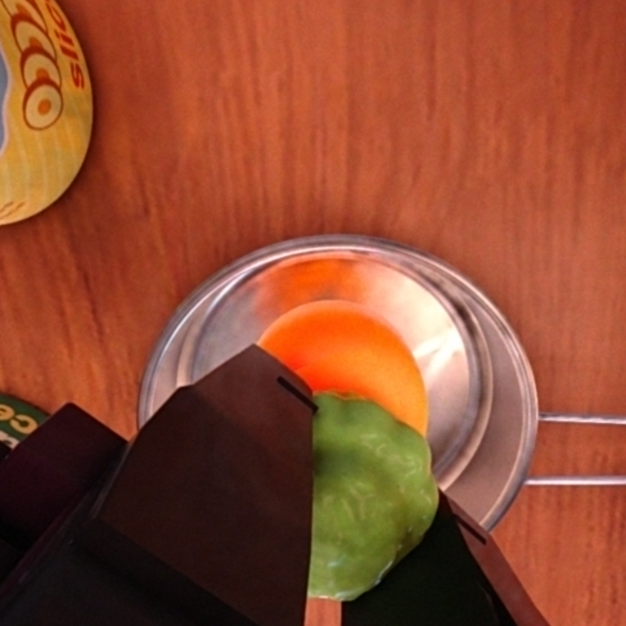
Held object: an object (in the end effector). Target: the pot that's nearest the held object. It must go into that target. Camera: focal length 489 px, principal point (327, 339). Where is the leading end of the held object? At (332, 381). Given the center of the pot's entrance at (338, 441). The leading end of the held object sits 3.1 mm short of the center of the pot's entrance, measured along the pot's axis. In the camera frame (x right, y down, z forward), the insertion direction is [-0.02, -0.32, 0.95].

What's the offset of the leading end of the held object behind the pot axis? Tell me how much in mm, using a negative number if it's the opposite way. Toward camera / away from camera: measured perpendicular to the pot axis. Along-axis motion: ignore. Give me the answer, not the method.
-17.4

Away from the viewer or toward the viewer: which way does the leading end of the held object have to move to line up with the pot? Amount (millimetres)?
Away, 17.4 mm

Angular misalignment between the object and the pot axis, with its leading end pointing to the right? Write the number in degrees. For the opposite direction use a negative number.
1.1

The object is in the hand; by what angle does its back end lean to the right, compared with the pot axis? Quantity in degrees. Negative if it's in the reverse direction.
-1.1

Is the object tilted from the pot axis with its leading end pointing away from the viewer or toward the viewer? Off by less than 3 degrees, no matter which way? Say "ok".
ok
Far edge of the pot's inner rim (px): (349, 591)
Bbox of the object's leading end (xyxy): [248, 298, 414, 455]
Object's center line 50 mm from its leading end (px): (334, 533)
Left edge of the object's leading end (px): (247, 387)
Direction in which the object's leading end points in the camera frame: [0.00, -0.31, 0.95]
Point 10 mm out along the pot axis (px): (340, 464)
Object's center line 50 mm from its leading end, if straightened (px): (342, 536)
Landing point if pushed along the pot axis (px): (331, 376)
